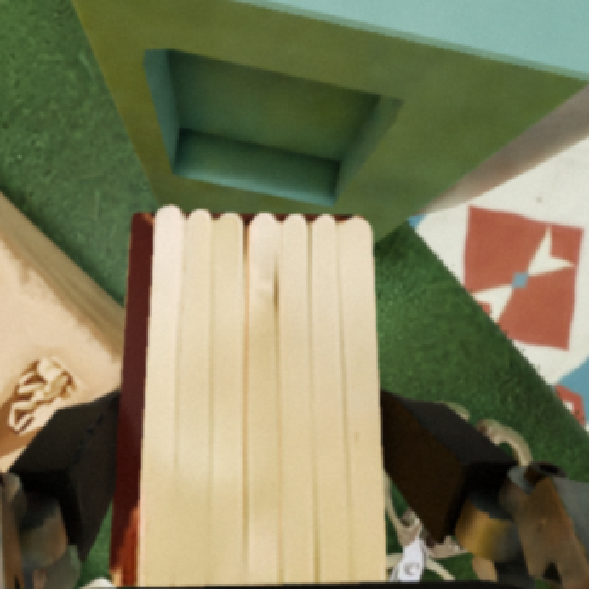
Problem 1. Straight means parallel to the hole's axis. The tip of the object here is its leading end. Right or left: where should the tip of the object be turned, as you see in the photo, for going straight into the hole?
right
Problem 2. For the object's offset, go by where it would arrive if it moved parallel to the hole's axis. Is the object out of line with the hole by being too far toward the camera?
No
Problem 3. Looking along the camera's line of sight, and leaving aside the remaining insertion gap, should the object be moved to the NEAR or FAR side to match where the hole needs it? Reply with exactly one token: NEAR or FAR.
NEAR
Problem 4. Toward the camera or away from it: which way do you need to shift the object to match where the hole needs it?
Toward
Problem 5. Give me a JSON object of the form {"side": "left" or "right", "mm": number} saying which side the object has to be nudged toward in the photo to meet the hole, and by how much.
{"side": "left", "mm": 1.1}
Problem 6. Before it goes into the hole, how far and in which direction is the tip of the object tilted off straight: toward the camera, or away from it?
17° away from the camera
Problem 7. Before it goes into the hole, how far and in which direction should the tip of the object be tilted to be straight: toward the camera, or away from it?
17° toward the camera
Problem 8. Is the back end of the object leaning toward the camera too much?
Yes
